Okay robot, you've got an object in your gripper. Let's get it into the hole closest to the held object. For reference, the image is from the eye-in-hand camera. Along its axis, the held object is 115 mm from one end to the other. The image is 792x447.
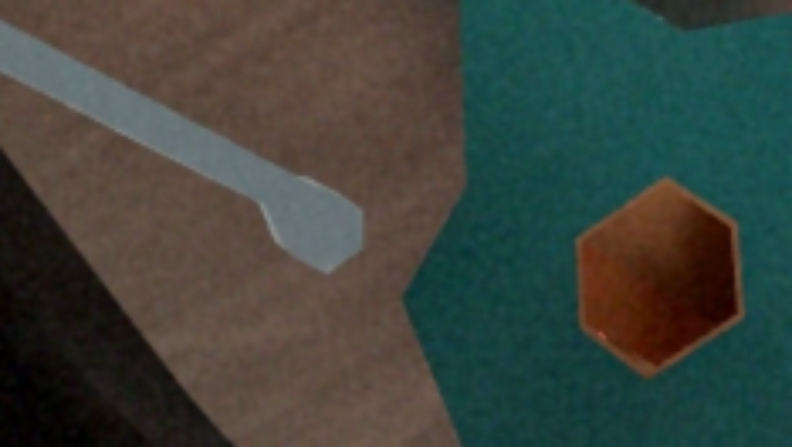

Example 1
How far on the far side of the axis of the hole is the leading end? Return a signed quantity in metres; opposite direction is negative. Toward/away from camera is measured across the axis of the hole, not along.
+0.0159
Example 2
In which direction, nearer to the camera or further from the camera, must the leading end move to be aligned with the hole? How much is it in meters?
0.0159 m nearer
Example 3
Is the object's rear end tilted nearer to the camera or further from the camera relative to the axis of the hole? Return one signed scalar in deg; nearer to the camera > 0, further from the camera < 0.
+4
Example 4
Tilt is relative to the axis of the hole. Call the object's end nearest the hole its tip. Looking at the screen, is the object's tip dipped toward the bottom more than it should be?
No
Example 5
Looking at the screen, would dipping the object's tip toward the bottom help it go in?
Yes
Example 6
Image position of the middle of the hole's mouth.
[656, 276]
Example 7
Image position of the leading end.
[345, 239]
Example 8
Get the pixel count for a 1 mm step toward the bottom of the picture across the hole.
19.5
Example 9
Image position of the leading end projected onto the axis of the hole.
[615, 250]
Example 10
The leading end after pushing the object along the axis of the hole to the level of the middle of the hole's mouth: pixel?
[385, 262]
